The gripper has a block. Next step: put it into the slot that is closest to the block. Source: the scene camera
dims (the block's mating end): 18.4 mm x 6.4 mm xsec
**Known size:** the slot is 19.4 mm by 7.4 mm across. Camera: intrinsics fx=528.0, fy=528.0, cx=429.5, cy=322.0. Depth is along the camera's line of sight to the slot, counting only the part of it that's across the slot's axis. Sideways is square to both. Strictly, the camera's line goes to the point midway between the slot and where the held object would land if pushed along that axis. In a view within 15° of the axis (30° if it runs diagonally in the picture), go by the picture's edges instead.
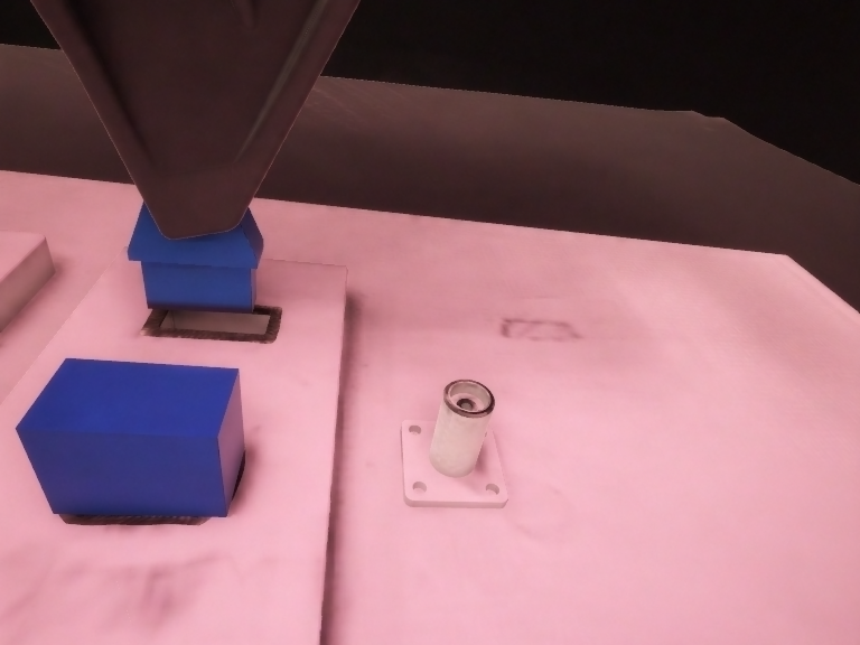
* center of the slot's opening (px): [216, 319]
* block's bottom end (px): [204, 302]
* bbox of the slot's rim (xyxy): [157, 304, 271, 334]
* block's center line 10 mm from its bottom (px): [200, 255]
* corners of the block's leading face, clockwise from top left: [157, 291], [256, 297], [252, 313], [147, 308]
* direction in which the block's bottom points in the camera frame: [-0.15, 0.85, 0.51]
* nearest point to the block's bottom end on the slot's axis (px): [215, 309]
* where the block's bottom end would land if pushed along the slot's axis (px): [205, 312]
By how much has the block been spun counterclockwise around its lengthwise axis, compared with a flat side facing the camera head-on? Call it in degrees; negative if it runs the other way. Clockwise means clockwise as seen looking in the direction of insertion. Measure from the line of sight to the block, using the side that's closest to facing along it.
-14
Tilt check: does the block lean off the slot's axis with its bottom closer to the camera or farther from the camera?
closer
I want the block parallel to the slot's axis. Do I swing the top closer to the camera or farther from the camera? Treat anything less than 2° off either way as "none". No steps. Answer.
closer
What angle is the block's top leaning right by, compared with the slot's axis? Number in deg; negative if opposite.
1
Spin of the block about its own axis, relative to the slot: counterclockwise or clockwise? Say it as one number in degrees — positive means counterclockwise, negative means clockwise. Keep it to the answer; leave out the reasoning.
3
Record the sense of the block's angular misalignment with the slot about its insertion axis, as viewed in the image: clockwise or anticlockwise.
anticlockwise
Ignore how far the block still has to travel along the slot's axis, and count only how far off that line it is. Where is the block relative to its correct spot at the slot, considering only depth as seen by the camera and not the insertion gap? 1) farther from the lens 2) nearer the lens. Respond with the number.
1
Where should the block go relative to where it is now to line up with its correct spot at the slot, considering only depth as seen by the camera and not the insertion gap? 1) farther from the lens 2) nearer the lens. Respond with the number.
2
